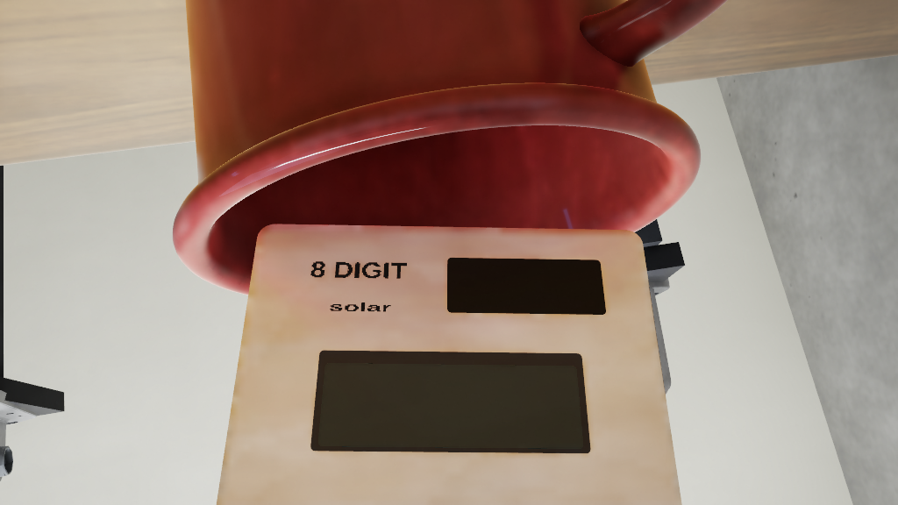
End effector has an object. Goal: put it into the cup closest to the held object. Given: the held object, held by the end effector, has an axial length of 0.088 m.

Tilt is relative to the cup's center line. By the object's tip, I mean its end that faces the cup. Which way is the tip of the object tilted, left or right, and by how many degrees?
Right, 10.1 degrees
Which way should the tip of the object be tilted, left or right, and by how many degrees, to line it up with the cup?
Left, 10.1 degrees
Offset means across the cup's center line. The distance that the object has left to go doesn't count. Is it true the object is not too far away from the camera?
Yes
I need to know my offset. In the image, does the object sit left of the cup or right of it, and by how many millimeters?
Right of it, 2 mm
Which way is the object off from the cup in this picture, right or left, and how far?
Right, 2 mm
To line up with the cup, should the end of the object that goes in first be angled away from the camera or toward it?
toward
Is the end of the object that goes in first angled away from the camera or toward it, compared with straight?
away
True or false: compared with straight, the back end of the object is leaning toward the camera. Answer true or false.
true
